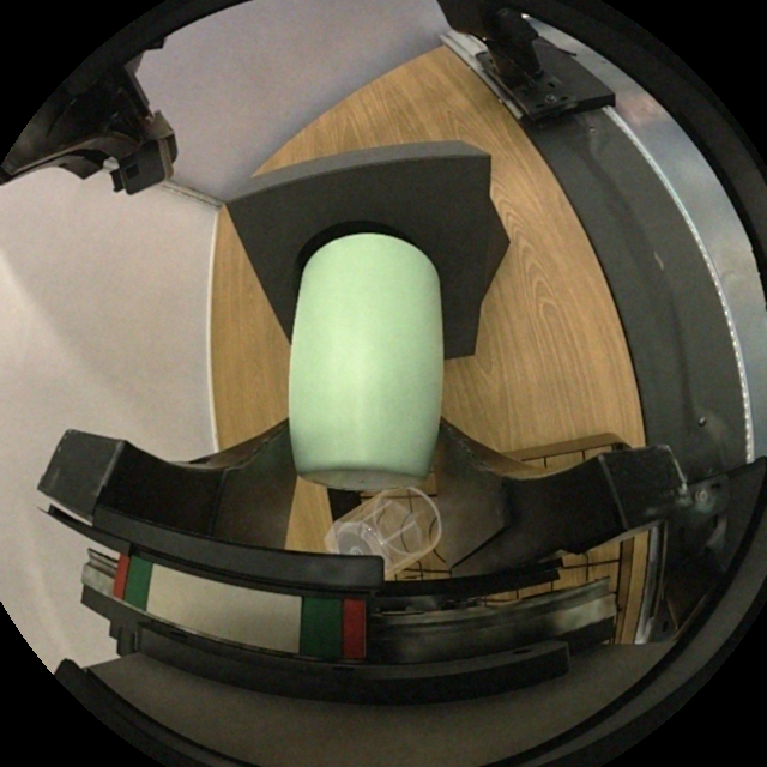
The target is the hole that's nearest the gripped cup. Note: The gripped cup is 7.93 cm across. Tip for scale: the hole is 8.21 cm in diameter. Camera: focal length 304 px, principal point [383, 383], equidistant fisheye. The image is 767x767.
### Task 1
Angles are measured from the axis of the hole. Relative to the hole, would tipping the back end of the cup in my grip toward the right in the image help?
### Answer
Yes
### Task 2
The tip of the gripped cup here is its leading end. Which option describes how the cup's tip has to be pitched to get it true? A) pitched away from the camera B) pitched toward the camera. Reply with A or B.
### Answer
A
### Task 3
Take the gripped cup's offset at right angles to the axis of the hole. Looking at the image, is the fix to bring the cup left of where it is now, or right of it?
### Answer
The fix is to bring it left.
